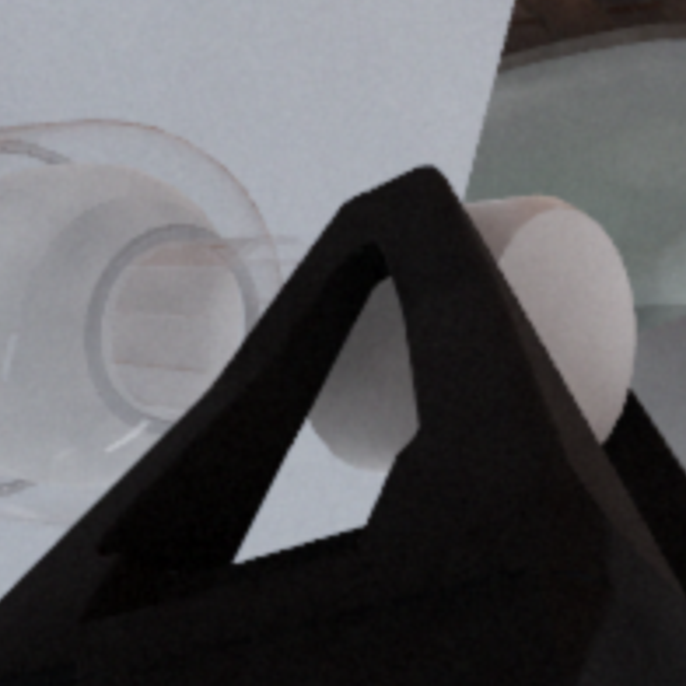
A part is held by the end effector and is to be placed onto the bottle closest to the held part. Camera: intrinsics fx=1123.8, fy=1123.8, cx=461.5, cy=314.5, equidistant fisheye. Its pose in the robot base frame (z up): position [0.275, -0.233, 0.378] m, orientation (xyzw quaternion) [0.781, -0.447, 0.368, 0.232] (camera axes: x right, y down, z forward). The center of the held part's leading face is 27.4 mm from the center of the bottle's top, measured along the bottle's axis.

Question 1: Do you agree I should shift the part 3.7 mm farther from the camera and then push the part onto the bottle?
No. Tilt the part's tail end 3° down in the image, pivoting on its leading end. Then make that move, and guide it straight on.

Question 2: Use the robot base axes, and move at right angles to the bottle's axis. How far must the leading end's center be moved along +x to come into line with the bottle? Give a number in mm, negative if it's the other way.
1.6

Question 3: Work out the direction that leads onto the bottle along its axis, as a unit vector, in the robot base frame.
[0.00, 0.00, -1.00]

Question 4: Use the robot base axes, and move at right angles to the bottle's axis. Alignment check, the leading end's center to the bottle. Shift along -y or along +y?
-y

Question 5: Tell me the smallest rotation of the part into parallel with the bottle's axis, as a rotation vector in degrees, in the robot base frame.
[3, -3, 0]
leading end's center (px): [393, 343]
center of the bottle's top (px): [280, 336]
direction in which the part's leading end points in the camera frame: [-0.77, 0.03, 0.64]
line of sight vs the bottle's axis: 42°
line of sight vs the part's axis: 47°
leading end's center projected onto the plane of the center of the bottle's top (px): [263, 334]
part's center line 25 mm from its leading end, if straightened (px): [541, 353]
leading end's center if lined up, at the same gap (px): [410, 345]
